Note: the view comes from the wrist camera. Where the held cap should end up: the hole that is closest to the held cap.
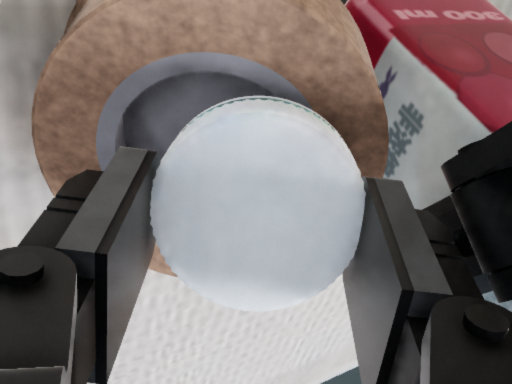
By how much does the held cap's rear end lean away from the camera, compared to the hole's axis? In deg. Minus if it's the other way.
-19
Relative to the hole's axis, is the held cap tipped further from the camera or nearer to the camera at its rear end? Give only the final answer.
nearer
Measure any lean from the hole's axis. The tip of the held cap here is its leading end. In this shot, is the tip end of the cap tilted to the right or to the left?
It's tilted to the right.
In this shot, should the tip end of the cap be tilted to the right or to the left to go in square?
It should be tilted to the left.
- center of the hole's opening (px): [210, 158]
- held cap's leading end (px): [259, 194]
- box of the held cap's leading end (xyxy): [160, 95, 356, 283]
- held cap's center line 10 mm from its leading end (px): [258, 211]
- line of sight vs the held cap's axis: 18°
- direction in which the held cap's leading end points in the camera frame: [0.02, -0.30, 0.95]
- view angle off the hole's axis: 34°
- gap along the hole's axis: 12.0 mm
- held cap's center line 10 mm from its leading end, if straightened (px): [258, 227]
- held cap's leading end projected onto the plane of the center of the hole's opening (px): [259, 159]
